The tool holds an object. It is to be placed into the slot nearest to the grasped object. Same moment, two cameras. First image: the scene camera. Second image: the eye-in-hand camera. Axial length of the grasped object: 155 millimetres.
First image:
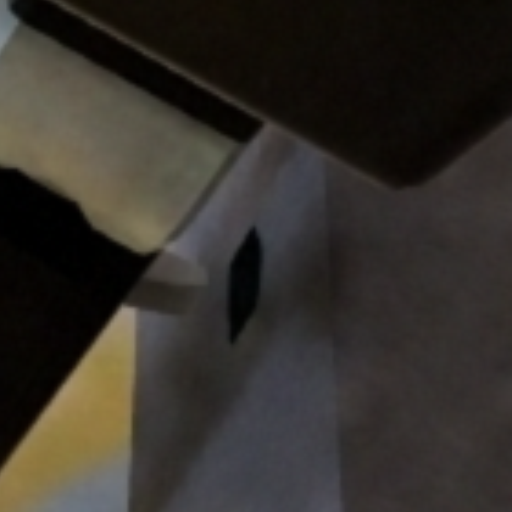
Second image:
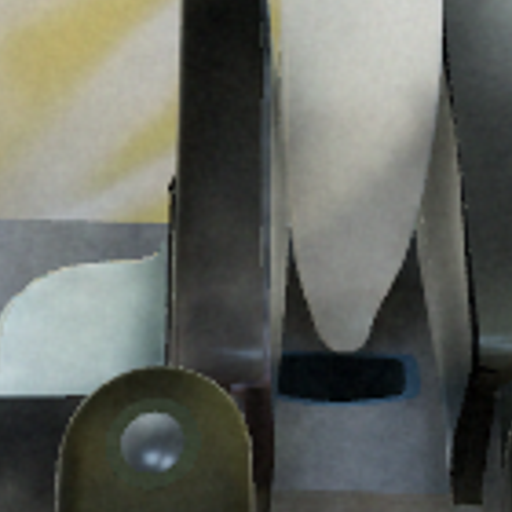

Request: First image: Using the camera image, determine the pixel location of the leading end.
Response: (200, 294)
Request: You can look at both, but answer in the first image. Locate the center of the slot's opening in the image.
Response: (244, 280)
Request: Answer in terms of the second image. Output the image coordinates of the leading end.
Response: (342, 339)
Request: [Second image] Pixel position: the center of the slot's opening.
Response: (335, 378)
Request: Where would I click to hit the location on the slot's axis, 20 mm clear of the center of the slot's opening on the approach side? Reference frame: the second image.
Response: (341, 221)
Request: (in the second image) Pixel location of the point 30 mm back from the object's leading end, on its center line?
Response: (359, 62)
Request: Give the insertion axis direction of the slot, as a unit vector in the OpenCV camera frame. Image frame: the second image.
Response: [0.02, 0.79, 0.61]
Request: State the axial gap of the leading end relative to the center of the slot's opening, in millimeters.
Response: 1.9 mm
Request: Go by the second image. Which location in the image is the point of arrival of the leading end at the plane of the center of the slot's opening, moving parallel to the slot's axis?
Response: (342, 353)
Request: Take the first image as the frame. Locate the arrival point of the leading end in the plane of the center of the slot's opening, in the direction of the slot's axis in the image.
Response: (226, 306)
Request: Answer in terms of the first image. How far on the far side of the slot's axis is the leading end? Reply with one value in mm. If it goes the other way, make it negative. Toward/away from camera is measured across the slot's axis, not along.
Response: 1.6
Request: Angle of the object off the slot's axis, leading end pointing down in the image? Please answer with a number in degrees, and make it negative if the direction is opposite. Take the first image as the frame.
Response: -4.2
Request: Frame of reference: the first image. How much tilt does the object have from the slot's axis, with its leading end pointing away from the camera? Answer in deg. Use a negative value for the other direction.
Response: -3.1
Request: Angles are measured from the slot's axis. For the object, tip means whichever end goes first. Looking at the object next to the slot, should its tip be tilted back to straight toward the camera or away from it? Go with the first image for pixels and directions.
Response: Its tip should be tilted back away from the camera.
